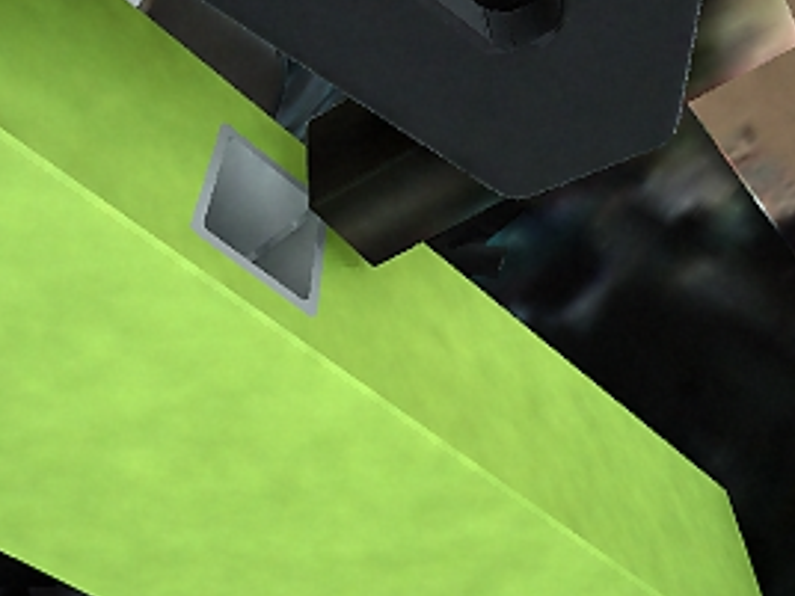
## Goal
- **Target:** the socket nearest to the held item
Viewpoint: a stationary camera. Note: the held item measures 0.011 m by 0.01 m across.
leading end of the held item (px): (337, 195)
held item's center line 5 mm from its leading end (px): (384, 169)
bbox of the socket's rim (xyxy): [202, 133, 320, 304]
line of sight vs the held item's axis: 68 degrees
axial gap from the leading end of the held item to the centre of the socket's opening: 3.5 mm
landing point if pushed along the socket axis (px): (309, 216)
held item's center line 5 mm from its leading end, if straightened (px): (378, 164)
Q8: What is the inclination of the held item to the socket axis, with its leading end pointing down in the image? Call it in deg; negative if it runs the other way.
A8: -8
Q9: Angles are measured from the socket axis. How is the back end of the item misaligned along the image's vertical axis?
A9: Tilted down
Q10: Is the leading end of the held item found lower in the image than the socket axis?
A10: yes
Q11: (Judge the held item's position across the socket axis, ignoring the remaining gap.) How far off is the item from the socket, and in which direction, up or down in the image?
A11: 2.3 mm down
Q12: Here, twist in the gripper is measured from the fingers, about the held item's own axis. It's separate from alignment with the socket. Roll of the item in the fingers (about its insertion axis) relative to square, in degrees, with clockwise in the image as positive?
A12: -8°
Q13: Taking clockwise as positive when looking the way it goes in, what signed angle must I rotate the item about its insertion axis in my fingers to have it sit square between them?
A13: 8°
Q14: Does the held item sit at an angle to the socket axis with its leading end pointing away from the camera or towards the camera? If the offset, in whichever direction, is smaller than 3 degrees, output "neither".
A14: towards
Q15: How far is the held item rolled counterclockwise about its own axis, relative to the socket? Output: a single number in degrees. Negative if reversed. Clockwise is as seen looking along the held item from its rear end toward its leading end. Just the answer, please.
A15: 9
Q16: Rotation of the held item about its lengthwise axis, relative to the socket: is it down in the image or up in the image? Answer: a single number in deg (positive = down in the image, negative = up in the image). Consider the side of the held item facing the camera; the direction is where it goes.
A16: 9
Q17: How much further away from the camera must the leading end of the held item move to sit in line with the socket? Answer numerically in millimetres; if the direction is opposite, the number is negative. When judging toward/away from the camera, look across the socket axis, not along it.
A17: -5.4
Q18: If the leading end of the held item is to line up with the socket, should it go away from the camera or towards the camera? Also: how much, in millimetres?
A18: 5.4 mm towards
